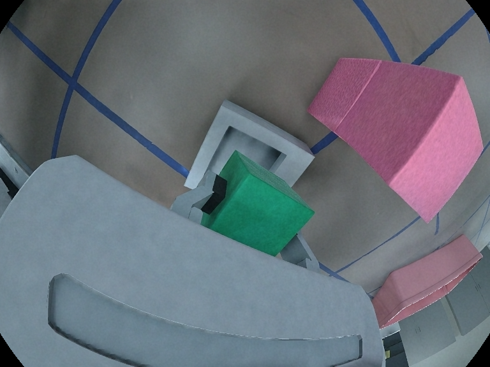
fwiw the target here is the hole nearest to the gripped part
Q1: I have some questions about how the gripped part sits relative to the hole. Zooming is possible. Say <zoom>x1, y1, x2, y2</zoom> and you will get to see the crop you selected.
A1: <zoom>130, 100, 320, 290</zoom>
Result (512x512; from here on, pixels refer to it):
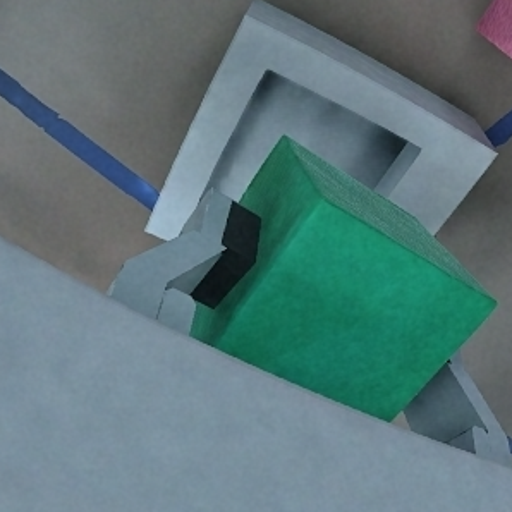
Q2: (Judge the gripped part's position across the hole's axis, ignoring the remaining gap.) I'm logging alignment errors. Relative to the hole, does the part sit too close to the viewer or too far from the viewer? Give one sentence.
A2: It sits too far from the viewer.
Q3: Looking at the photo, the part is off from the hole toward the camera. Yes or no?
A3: No
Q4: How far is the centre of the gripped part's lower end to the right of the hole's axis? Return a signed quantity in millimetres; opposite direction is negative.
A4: 0.5
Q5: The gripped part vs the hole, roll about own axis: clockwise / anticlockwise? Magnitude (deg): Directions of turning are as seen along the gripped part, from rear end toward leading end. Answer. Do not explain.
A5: Clockwise, 7°
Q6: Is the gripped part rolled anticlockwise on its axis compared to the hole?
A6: No
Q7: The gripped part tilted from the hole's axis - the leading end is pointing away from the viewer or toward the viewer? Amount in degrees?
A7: Away, 12°
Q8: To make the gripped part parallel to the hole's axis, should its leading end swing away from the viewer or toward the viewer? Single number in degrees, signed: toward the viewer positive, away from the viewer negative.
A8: 12
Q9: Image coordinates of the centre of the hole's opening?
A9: (301, 184)
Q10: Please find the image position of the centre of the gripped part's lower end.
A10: (302, 251)
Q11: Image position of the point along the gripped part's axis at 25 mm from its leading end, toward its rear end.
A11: (316, 295)
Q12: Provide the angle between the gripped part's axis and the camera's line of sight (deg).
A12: 26°
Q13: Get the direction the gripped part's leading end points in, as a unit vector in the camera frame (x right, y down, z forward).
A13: [-0.15, -0.37, 0.92]
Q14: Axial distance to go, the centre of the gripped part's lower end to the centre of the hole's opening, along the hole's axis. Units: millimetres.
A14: 20.8 mm
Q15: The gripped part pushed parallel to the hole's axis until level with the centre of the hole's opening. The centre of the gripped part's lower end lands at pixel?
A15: (302, 211)
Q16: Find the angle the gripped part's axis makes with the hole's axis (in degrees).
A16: 15°
